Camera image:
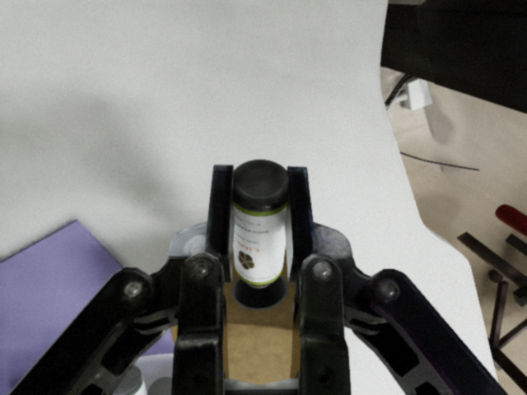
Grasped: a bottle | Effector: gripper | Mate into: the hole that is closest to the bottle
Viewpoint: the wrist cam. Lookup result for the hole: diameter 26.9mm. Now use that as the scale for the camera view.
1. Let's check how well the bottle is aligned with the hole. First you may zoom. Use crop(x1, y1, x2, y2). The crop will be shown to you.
crop(110, 60, 390, 340)
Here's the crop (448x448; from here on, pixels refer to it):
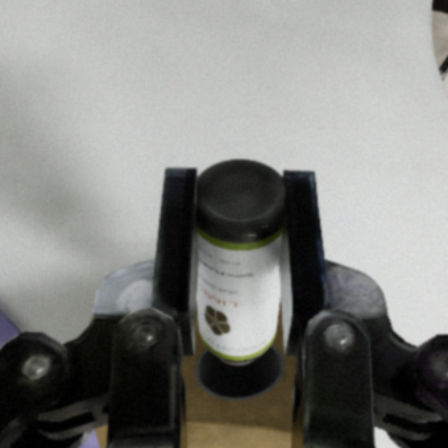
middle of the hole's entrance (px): (239, 366)
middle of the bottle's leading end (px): (237, 342)
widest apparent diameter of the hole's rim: 83 px
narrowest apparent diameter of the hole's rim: 58 px
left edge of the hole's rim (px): (198, 371)
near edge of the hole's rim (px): (242, 397)
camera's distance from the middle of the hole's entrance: 20.1 cm
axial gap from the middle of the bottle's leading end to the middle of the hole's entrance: 9 mm
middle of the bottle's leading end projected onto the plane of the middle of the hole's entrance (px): (239, 365)
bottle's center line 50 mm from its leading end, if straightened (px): (222, 204)
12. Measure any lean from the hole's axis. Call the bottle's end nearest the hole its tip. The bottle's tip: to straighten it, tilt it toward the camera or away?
Toward, by 20.0°.
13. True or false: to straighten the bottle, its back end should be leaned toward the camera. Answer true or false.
false
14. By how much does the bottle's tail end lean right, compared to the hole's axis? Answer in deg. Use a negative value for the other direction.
3.5
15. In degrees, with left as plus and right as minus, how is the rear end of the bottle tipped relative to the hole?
-3.5°
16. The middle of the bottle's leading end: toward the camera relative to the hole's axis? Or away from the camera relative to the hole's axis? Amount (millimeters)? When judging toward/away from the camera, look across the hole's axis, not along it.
away, 1 mm
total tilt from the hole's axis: 20.3°
